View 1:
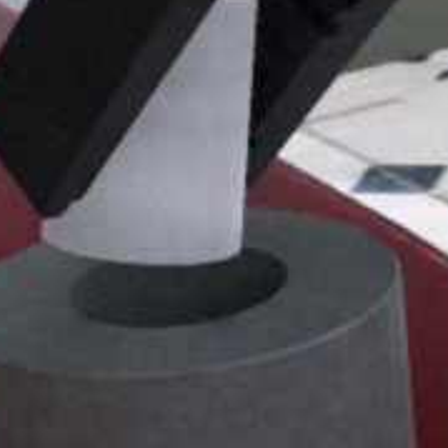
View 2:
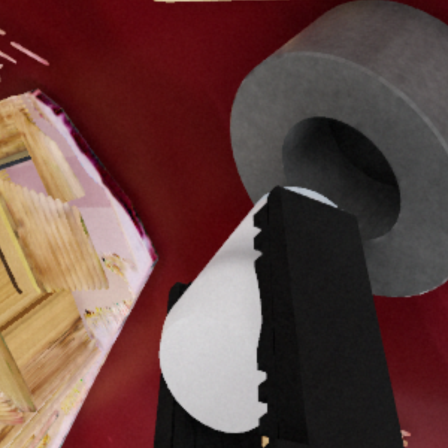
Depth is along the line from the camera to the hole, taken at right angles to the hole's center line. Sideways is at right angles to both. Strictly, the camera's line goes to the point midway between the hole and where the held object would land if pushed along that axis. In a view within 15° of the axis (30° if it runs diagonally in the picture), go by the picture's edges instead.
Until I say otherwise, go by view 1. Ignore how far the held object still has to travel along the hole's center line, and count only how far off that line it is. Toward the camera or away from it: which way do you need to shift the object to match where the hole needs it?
Away
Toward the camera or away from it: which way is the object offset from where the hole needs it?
Toward
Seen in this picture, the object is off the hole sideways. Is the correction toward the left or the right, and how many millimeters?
Toward the right, 3.6 mm
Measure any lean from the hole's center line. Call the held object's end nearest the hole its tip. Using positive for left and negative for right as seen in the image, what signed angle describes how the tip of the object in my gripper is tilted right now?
11°
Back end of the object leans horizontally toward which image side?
Right
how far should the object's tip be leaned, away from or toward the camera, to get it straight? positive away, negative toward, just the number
+7°
